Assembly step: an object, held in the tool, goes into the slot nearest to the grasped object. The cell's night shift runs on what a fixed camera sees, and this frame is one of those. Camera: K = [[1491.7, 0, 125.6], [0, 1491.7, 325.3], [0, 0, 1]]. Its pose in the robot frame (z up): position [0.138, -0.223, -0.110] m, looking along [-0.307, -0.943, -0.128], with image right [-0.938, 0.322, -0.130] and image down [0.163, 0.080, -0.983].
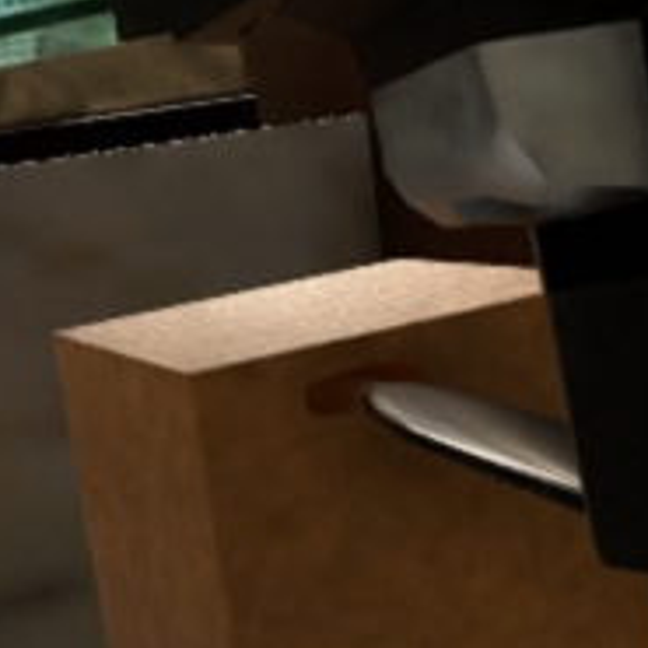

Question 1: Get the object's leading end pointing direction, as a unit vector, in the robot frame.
[-0.04, -1.00, 0.04]

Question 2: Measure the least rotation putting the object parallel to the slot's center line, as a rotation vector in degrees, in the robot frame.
[2, 0, 2]

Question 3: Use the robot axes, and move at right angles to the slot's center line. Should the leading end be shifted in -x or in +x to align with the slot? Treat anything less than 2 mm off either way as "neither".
neither

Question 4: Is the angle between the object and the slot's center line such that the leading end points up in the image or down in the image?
up

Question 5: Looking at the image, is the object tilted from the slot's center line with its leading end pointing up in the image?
yes

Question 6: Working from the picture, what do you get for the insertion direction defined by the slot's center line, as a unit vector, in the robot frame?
[0.00, -1.00, 0.00]
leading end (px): (382, 394)
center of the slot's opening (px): (364, 388)
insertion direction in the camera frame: [-0.32, -0.08, 0.94]
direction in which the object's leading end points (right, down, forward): [-0.29, -0.12, 0.95]
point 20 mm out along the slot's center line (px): (456, 412)
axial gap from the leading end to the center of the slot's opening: 5.0 mm
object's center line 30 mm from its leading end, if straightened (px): (538, 434)
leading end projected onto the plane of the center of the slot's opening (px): (360, 389)
